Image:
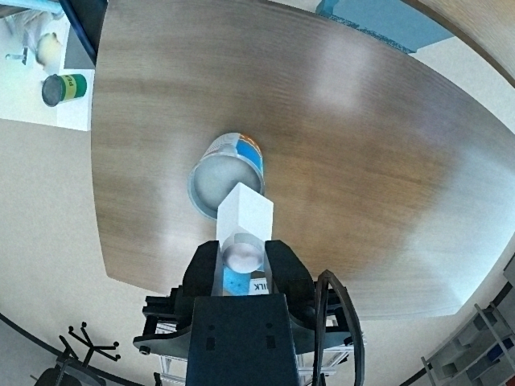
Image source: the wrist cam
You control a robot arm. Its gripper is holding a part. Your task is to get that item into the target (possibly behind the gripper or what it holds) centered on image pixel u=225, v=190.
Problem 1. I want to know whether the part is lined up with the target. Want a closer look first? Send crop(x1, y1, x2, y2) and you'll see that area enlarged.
crop(160, 110, 350, 300)
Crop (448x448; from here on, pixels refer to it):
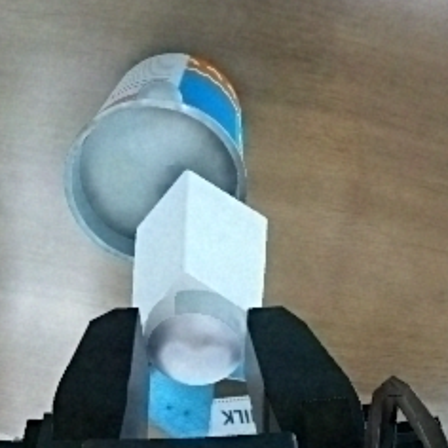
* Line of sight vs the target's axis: 26 degrees
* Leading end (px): (202, 225)
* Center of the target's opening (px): (153, 188)
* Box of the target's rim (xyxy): [71, 107, 238, 260]
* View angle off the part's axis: 28 degrees
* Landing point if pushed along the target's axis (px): (202, 223)

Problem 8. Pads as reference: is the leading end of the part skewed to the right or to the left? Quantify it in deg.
4 degrees right

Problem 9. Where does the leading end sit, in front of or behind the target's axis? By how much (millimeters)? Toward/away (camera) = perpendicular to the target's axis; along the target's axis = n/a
10 mm behind
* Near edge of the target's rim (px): (167, 107)

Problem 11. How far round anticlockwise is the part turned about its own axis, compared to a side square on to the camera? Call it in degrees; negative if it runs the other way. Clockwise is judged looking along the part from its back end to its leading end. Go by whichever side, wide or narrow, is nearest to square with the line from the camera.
-30
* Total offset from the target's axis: 22 mm
